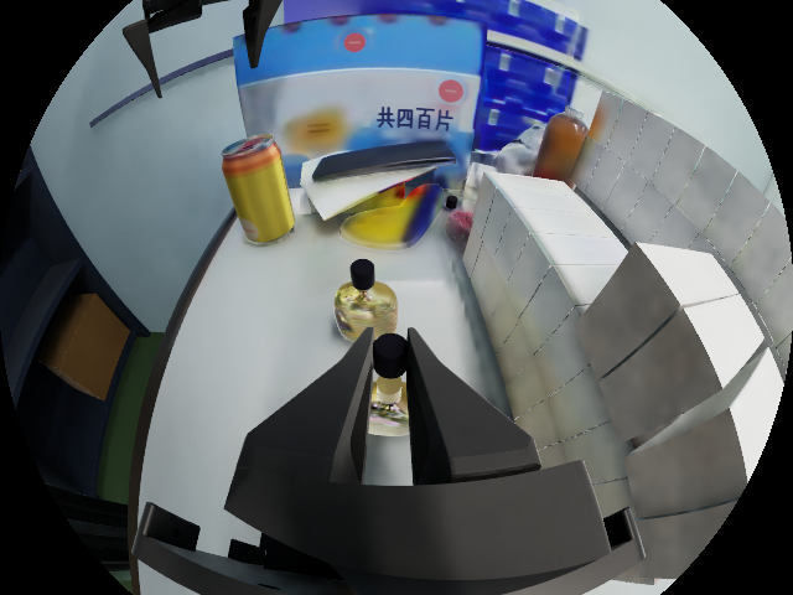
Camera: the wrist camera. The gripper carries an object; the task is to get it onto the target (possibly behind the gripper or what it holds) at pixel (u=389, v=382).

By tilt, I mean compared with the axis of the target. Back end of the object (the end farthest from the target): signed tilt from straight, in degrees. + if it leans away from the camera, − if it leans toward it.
11°
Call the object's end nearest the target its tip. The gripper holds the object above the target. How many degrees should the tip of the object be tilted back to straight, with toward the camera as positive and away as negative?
-11°
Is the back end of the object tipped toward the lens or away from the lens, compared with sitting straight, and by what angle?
Away from the lens, 11°
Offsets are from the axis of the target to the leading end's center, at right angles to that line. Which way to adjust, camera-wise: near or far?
Near.
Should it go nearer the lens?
Yes
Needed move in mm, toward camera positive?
6.2 mm
